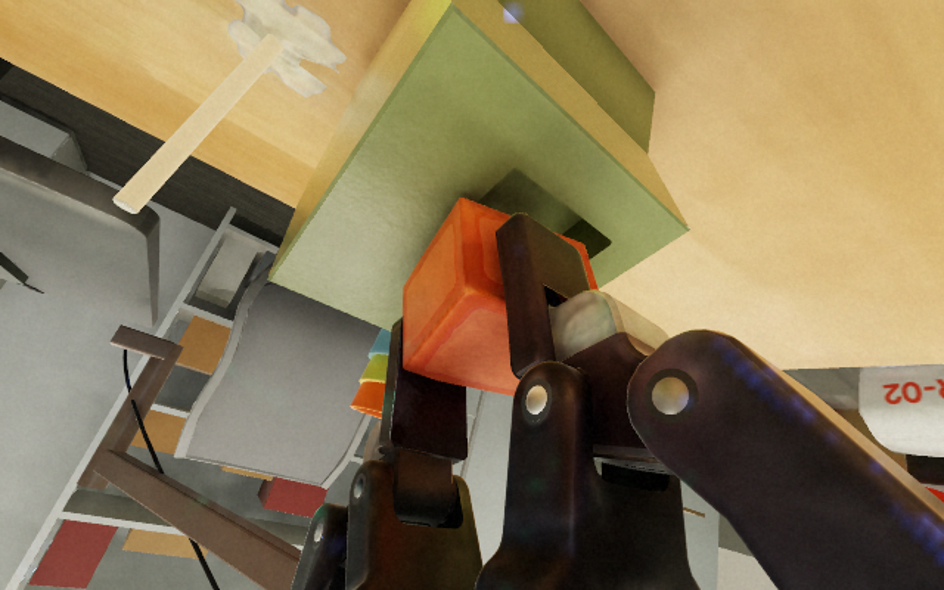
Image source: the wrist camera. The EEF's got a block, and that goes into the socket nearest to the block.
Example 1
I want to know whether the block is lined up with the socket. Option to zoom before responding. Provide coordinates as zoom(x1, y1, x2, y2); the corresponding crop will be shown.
zoom(280, 50, 750, 520)
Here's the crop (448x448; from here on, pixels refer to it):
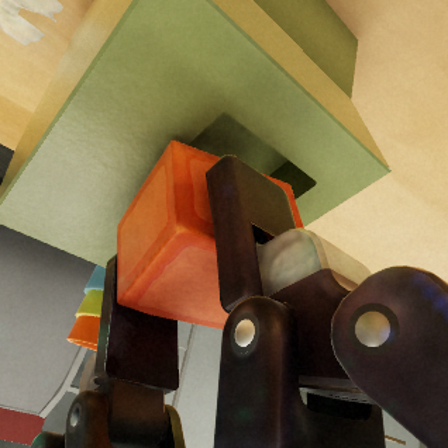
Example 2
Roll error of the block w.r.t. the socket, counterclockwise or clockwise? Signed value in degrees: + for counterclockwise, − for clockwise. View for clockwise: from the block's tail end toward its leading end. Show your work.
Across its leading end, its midline runs from (139,186) to (253,222)
Matched to the socket, that would run from (147,176) to (244,229)
So it's rolled about 12° counterclockwise
Answer: 12
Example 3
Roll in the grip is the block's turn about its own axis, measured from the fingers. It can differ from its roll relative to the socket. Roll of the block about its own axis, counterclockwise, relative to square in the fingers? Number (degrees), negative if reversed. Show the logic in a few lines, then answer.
Across its leading end, its midline runs from (139,186) to (253,222)
Square in the fingers, that would run from (147,176) to (244,229)
So it's rolled about 12° counterclockwise
Answer: 12
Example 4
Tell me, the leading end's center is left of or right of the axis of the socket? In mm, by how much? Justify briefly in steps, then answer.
Leading end at (200,205), socket at (224,190)
Gap along the axis ≈ 5.4 mm
Pushed straight in, it lands at (199,192)
Its miss has a component of 25.5 px left
Scale that way ≈ 3.35 px/mm
Offset = 25.5 / 3.35 = 7.6 mm
Answer: 7.6 mm left
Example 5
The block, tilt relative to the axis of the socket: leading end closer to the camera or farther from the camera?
Closer
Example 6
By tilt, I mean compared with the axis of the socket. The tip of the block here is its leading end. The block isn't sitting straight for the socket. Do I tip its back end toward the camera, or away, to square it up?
Toward
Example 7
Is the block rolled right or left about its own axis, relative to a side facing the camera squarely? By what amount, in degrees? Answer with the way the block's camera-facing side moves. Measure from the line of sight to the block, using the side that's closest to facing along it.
33° right
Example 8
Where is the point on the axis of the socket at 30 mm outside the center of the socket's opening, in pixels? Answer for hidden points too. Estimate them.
(235,272)
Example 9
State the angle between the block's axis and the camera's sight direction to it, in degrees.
48
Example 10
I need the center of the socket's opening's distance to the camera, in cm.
12.0 cm
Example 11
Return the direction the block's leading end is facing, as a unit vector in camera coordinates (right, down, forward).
[-0.05, -0.78, 0.62]
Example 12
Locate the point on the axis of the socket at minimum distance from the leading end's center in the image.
(226,203)
